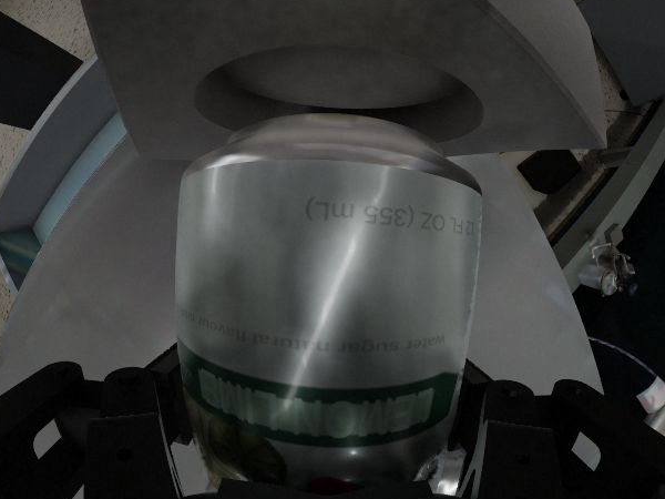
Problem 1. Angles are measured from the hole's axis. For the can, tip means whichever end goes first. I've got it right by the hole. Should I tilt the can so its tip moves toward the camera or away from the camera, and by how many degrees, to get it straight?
Tip toward the camera, 5°
